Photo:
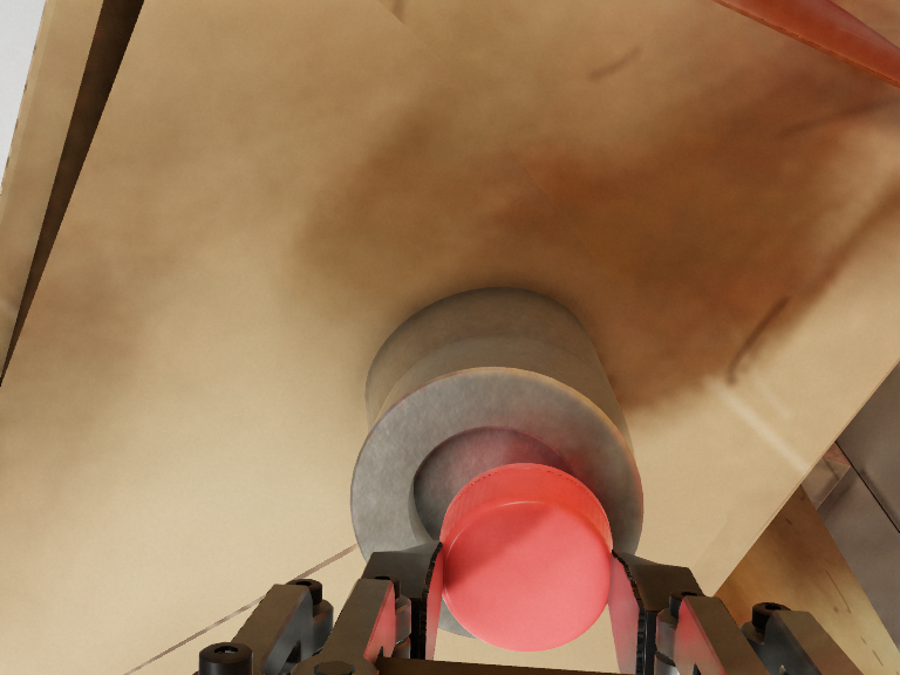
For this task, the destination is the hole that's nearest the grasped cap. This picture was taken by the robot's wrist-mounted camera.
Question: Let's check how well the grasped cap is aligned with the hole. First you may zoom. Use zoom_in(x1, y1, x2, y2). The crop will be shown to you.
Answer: zoom_in(370, 235, 810, 675)
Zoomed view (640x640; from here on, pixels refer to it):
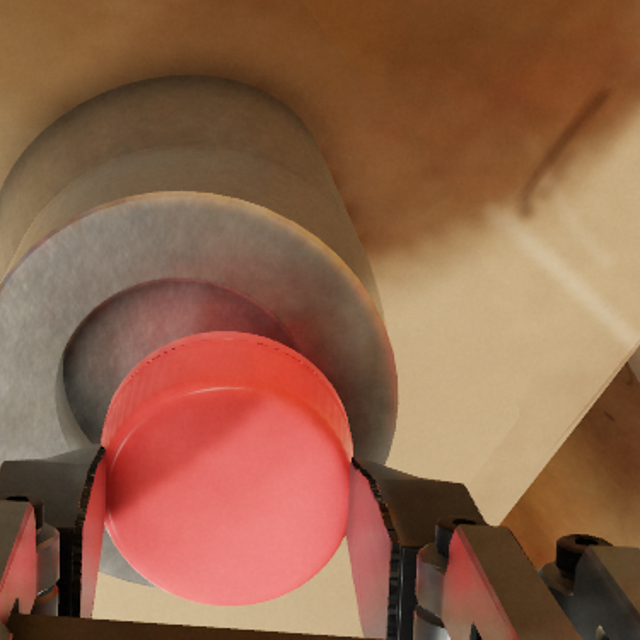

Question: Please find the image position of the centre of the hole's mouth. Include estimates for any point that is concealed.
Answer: (181, 398)

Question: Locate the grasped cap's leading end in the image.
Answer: (226, 444)

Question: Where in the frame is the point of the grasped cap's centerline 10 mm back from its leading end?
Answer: (225, 474)

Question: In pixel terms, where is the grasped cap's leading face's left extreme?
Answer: (103, 433)

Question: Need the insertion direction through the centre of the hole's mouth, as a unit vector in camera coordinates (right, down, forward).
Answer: [0.09, -0.24, 0.97]

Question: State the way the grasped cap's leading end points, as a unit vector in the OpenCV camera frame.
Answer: [0.08, -0.28, 0.96]

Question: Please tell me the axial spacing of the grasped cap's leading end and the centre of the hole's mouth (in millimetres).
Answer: 6

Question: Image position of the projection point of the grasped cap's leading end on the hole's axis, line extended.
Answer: (179, 412)

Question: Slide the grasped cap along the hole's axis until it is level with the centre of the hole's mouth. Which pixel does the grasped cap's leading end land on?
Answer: (226, 429)

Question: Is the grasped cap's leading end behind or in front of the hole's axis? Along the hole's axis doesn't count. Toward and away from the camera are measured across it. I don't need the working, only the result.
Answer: Behind

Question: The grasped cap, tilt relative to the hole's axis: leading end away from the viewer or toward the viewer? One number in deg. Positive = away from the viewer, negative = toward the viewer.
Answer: -3

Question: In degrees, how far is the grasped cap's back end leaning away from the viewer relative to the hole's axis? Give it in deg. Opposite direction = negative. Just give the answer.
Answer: 3

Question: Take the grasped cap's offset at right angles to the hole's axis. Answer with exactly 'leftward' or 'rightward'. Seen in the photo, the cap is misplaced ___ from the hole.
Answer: rightward

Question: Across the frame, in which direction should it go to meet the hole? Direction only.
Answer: left

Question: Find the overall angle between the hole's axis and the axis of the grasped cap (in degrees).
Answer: 3
